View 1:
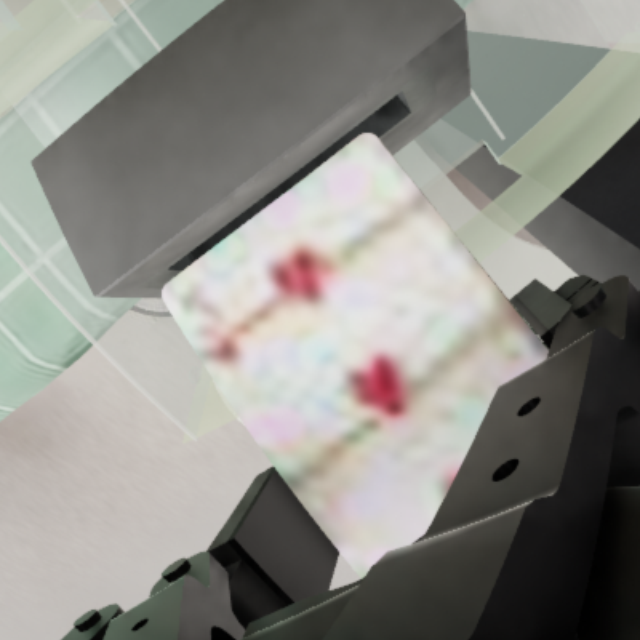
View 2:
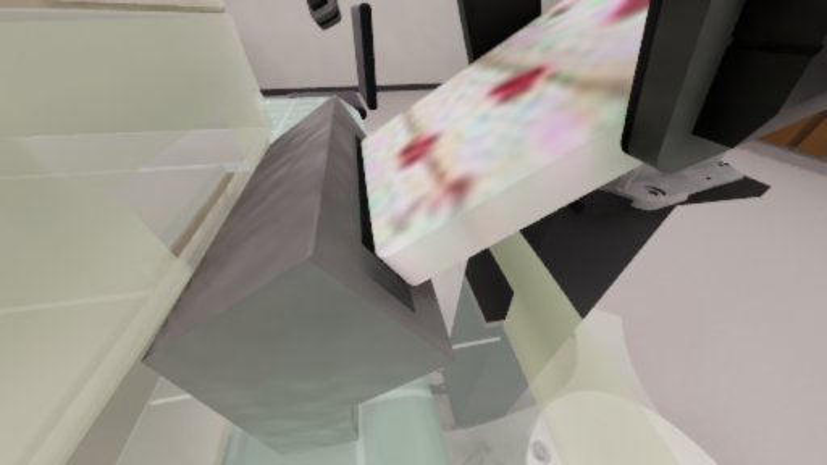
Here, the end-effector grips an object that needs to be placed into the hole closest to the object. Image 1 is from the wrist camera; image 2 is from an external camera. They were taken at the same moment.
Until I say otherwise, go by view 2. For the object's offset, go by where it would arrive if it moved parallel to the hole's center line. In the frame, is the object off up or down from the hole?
down
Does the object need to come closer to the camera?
No.
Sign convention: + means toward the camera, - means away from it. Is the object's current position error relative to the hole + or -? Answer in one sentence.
The error is +.
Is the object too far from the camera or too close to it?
Too close to the camera, by 7 mm.
